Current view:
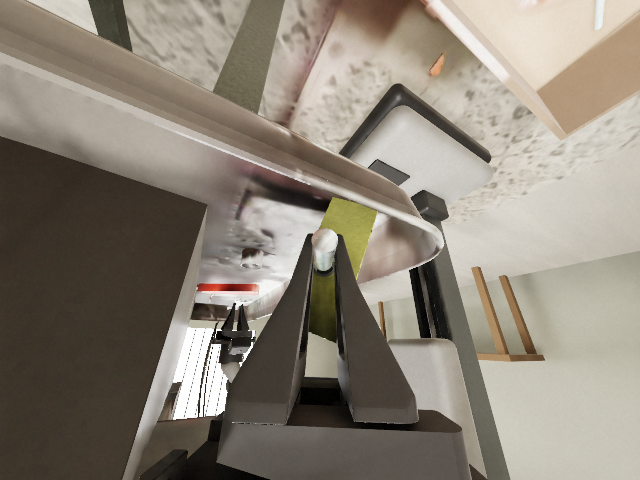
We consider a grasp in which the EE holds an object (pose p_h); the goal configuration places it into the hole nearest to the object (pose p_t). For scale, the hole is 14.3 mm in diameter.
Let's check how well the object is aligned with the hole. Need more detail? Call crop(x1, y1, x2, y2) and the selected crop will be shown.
crop(280, 220, 380, 320)
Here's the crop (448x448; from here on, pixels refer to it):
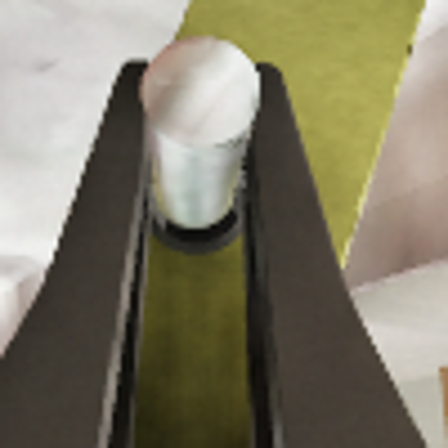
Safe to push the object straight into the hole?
No. Swing the object's back end 4° left and 4° farther from the camera, pivoting on its leading end. Then slide it straight in.
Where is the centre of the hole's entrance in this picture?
(197, 198)
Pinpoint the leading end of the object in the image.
(194, 191)
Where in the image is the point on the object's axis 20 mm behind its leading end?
(197, 148)
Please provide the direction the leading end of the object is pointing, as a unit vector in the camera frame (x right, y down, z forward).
[0.00, 0.39, 0.92]
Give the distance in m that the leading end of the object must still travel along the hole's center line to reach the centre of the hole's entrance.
0.0032 m
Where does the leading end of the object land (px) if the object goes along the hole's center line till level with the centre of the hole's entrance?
(195, 198)
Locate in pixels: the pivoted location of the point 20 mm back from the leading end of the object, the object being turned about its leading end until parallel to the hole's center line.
(185, 139)
